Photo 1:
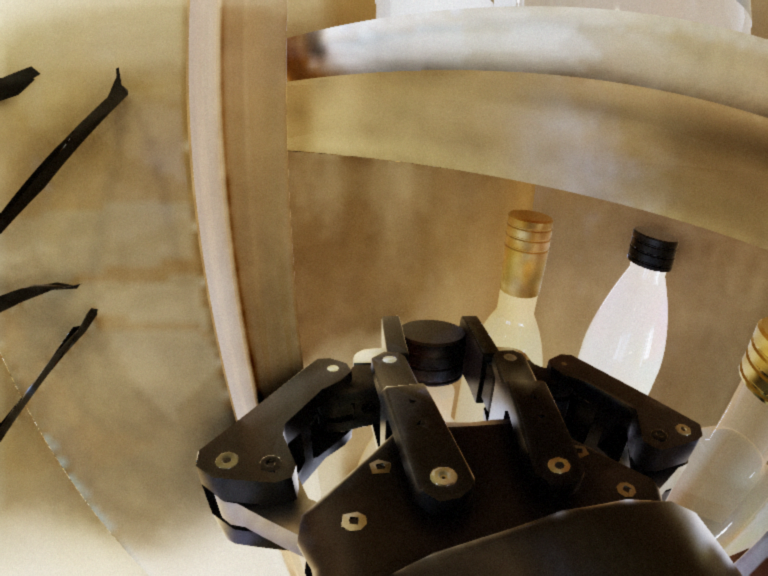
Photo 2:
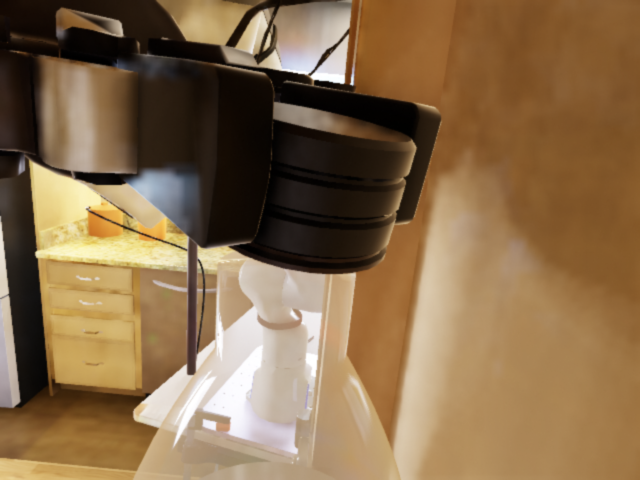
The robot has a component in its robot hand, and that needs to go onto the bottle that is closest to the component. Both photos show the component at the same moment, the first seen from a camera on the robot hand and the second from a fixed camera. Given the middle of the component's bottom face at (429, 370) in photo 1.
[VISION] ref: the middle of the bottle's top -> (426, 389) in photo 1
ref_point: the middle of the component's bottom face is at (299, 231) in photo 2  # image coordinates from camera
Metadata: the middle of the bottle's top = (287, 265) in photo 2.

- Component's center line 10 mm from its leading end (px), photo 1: (430, 350)
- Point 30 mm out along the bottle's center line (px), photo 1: (432, 331)
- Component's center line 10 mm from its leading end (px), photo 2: (310, 174)
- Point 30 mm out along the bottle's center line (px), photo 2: (300, 92)
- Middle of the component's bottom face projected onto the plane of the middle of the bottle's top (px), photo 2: (296, 273)
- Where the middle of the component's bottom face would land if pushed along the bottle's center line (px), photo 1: (427, 383)
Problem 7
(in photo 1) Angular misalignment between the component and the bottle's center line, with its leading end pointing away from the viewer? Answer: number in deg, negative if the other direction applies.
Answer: -10.2
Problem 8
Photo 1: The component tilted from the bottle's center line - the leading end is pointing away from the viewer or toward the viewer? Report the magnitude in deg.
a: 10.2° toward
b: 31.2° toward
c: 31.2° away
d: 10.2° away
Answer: a
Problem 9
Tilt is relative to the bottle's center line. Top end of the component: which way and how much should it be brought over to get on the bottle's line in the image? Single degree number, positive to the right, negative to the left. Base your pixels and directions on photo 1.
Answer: 1.5°
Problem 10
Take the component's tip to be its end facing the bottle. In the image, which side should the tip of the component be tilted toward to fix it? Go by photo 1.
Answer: Left
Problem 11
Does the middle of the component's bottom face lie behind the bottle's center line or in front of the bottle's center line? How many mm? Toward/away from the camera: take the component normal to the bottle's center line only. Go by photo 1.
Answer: 4 mm behind
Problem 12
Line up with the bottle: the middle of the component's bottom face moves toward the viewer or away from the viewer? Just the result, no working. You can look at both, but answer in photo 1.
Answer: Toward
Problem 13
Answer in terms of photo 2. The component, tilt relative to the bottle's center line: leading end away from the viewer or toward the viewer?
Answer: Away
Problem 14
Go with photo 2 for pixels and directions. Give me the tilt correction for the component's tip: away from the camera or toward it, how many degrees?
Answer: Toward the camera, 8.4°
